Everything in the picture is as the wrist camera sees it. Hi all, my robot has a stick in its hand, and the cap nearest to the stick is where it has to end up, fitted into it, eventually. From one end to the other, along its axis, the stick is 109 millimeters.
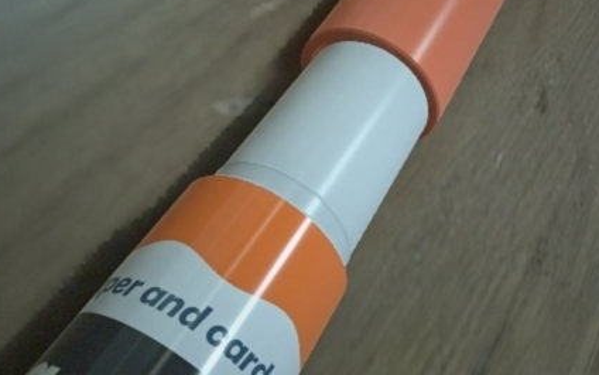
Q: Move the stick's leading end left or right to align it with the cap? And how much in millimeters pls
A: left, 0.5 mm

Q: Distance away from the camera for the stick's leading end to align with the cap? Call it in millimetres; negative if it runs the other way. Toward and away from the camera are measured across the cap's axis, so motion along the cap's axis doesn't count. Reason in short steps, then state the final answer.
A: Leading end at [367, 95], cap at [366, 91]
Gap along the axis ≈ 1.9 mm
Pushed straight in, it lands at [372, 88]
Its miss has a component of 6.3 px closer to the camera
Scale that way ≈ 3.81 px/mm
Offset = 6.3 / 3.81 = 1.7 mm
Final answer: 1.7

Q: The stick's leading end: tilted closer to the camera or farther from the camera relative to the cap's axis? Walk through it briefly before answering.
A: If it were straight, the stick would be seen about 53° from end-on
It's seen about 46° from end-on
Its rear end leans 53 - 46 = 7° closer to the camera, so its leading end points farther from the camera
Final answer: farther

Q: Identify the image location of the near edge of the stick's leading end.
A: [394, 55]

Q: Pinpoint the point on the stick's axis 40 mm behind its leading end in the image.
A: [228, 294]

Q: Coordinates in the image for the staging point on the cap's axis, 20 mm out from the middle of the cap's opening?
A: [306, 182]

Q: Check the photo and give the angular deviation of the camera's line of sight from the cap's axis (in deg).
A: 53 degrees

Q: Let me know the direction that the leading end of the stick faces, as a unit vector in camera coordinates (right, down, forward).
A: [0.46, -0.65, 0.61]

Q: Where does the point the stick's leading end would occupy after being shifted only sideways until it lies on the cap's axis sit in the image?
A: [361, 99]
